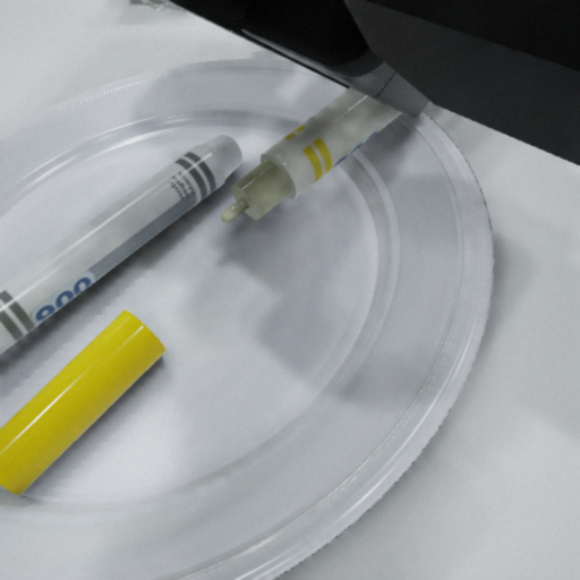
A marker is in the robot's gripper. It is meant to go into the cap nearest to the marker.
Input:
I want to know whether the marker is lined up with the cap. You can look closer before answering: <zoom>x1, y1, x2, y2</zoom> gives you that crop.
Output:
<zoom>70, 80, 370, 380</zoom>
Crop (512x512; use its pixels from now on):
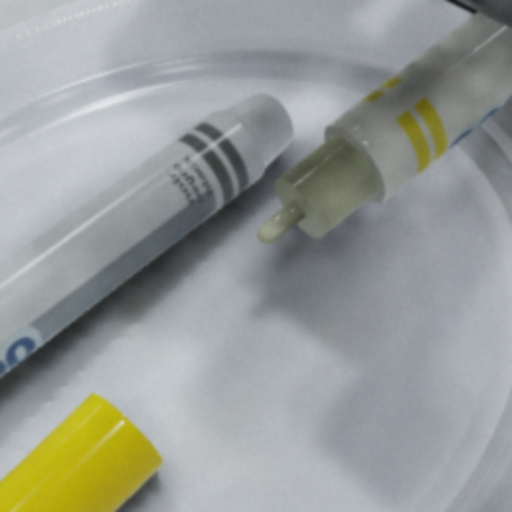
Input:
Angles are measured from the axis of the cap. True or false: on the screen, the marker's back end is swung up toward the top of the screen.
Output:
False
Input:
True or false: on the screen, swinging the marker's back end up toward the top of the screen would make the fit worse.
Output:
False
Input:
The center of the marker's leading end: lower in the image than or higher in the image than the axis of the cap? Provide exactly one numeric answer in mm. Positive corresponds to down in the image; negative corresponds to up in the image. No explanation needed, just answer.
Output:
-6.5
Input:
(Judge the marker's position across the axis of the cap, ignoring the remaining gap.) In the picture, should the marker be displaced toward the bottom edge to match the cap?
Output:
Yes
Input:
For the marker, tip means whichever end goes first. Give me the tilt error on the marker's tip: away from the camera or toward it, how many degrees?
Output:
Away from the camera, 3.1°
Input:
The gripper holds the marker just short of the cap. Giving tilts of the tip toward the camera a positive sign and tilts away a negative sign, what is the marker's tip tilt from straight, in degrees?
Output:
-3.1°
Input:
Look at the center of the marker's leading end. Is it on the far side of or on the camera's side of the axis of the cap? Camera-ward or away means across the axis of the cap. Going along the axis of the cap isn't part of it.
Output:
Camera's side
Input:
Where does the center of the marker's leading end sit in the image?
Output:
[259, 239]
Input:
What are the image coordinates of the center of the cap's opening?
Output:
[127, 428]
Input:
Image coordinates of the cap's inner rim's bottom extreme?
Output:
[162, 462]
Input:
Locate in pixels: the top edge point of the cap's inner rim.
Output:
[93, 394]
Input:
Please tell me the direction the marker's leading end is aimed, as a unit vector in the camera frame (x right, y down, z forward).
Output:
[-0.73, 0.62, -0.29]
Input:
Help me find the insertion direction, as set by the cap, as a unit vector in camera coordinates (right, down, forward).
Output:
[-0.65, 0.68, -0.33]
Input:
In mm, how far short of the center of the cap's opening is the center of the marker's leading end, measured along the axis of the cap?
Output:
32.0 mm
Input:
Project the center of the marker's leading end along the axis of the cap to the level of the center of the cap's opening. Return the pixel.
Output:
[99, 391]
